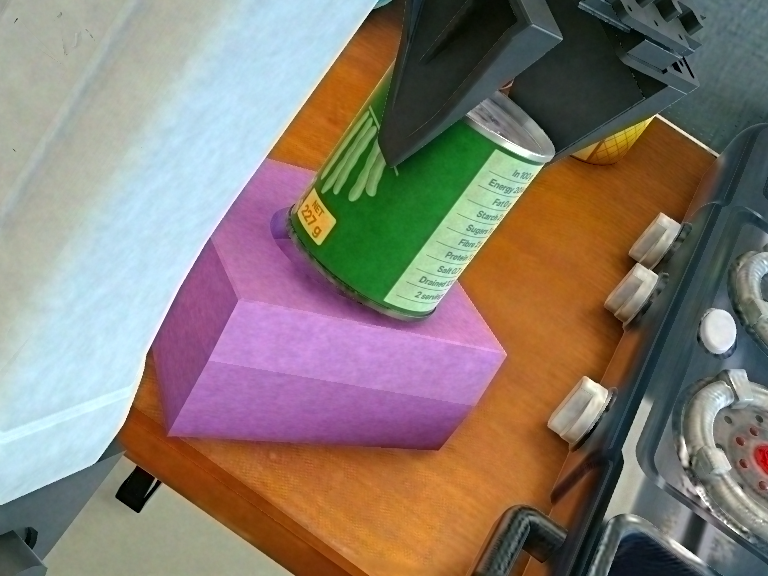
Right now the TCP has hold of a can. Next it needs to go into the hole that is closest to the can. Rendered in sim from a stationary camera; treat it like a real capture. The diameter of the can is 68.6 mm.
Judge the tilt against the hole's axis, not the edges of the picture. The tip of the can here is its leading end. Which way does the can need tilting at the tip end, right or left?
Right
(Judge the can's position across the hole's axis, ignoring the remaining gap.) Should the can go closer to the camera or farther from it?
Farther
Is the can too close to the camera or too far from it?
Too close
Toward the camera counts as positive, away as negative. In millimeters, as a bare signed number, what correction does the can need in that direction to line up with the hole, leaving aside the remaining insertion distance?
-14.0
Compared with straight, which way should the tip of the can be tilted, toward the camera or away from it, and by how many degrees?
Away from the camera, 3°
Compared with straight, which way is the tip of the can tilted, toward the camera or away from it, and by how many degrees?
Toward the camera, 3°
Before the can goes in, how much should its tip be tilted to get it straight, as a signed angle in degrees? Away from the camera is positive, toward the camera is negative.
+3°
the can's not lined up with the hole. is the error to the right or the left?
to the right
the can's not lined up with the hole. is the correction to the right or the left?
to the left
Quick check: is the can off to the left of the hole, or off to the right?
It's off to the right.
